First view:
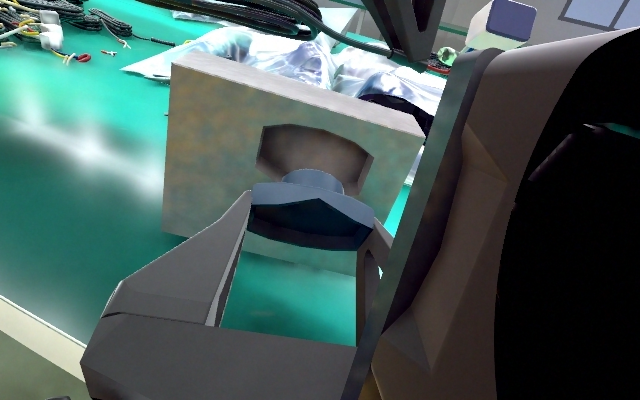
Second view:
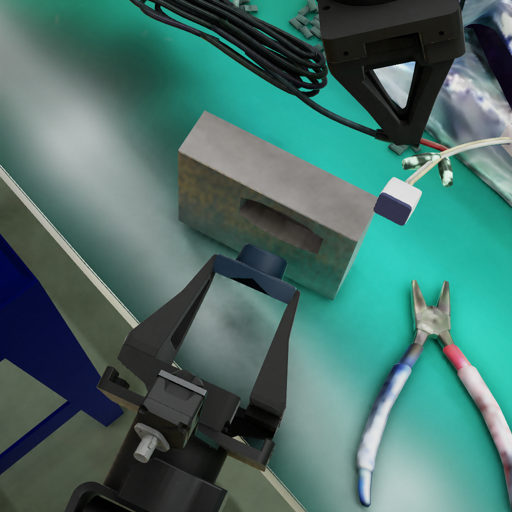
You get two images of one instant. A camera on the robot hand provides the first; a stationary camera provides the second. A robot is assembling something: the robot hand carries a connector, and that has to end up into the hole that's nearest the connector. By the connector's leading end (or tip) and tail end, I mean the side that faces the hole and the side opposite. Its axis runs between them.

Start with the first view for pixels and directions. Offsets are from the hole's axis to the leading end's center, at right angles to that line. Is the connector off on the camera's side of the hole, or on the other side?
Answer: the other side

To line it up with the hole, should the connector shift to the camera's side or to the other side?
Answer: the camera's side

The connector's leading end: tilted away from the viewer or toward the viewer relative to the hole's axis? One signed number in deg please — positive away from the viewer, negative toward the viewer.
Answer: -22.2

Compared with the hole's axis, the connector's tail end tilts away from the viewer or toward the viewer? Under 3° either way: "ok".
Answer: away
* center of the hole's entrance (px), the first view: (313, 162)
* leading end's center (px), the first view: (312, 185)
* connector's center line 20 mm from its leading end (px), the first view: (308, 222)
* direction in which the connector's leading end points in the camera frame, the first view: [0.06, -0.81, 0.59]
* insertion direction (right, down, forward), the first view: [0.03, -0.53, 0.85]
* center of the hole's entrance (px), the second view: (279, 225)
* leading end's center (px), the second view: (267, 251)
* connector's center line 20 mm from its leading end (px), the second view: (253, 282)
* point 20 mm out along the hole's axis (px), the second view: (264, 252)
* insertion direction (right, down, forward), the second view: [0.47, -0.79, 0.38]
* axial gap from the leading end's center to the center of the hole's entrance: 17.9 mm
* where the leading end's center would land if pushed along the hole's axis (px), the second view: (280, 228)
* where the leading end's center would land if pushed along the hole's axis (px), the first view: (314, 167)
